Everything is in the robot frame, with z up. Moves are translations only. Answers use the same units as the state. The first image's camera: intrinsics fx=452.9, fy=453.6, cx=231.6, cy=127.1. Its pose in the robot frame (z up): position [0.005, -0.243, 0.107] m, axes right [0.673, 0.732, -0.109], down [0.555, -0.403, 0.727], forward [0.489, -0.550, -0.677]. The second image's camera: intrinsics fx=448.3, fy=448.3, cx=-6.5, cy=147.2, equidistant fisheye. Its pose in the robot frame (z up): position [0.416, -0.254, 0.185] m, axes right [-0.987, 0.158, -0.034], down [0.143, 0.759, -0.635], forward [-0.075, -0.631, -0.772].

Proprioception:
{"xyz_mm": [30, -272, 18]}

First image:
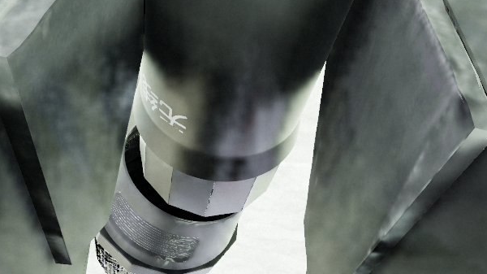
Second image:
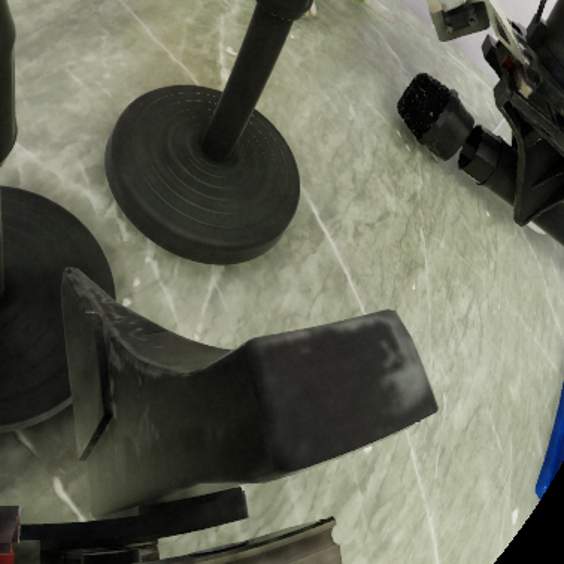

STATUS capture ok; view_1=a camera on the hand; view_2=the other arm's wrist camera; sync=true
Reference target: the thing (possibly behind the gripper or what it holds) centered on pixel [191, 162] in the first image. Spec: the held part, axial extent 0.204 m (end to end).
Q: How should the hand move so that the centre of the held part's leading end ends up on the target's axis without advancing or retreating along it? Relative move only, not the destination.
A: [-2, -1, -4]
